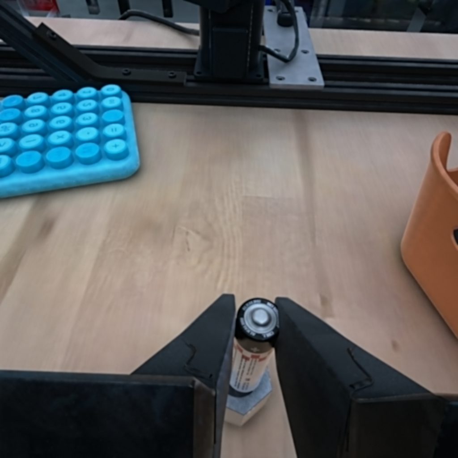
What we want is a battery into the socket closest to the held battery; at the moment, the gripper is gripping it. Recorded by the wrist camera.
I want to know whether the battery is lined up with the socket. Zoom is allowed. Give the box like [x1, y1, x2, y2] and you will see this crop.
[180, 300, 310, 430]
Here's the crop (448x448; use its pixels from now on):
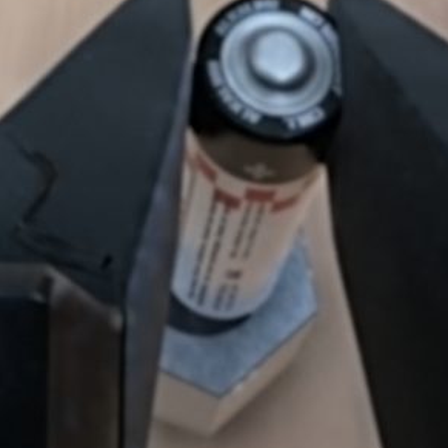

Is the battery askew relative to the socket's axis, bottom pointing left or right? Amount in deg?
left, 2°

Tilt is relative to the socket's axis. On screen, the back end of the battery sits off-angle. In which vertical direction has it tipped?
Up

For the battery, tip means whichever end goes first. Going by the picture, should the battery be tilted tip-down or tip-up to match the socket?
tip-up

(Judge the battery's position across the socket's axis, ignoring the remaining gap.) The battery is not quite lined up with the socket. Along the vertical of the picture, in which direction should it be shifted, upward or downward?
Upward

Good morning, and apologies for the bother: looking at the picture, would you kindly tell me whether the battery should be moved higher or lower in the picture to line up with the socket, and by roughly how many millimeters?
Higher, by 0.7 mm

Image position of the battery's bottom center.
(220, 255)

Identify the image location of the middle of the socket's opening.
(201, 259)

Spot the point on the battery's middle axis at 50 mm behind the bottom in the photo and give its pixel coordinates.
(279, 55)

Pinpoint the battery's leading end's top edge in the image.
(218, 194)

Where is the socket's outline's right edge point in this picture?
(271, 260)

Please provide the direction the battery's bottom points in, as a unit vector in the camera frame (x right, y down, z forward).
[-0.07, 0.66, 0.74]

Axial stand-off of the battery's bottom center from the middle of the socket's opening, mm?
Can't tell exactly from nearly end-on: about 0 to 16 mm. A look from the side would settle it.

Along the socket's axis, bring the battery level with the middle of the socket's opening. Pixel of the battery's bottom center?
(217, 266)

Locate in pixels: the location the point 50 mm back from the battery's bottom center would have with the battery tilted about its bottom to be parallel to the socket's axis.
(256, 97)
